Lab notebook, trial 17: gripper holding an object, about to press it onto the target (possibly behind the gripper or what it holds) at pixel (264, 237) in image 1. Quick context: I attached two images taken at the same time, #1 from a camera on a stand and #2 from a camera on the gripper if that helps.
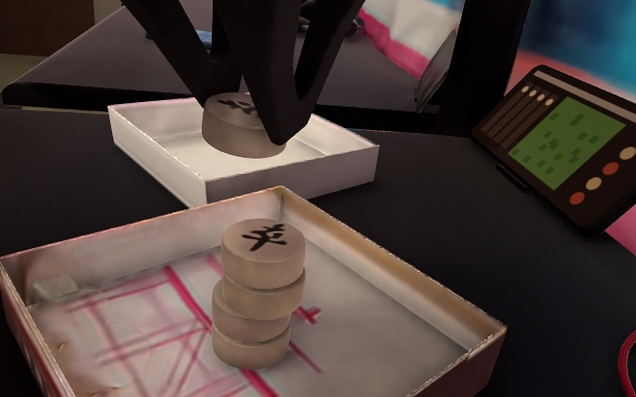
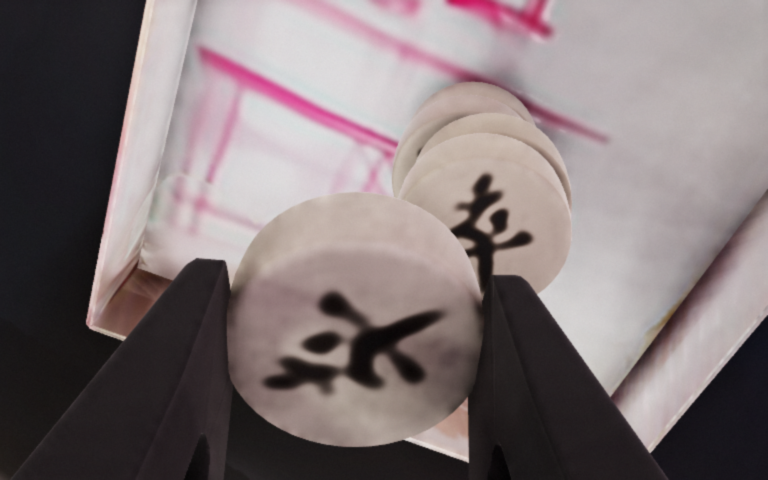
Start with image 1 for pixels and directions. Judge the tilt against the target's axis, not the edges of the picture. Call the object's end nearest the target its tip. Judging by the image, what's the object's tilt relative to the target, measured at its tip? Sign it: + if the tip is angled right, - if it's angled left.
-5°
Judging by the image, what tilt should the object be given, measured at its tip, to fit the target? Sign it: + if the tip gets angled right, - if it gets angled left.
5°
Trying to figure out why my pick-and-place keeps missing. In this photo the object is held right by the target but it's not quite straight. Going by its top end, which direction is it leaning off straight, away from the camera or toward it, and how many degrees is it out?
Toward the camera, 4°
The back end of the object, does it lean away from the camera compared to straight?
No
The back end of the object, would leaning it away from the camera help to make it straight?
Yes
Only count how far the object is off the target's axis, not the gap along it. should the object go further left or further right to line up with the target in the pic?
further right
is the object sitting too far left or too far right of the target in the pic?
too far left
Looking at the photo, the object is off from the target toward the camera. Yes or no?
No
